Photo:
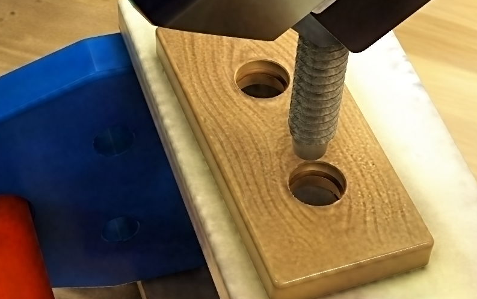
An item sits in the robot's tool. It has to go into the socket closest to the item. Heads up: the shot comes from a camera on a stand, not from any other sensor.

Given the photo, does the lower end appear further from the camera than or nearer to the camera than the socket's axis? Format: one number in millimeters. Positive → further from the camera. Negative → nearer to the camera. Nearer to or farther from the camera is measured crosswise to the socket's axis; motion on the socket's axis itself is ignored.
6

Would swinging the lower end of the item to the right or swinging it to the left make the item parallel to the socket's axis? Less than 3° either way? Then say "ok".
ok
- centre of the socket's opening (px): (317, 183)
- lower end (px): (308, 148)
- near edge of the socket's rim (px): (314, 205)
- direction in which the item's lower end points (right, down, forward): [-0.13, 0.61, 0.78]
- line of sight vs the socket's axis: 41.0°
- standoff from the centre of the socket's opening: 5 mm
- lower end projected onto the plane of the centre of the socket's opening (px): (307, 163)
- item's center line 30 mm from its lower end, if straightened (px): (319, 55)
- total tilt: 1.1°
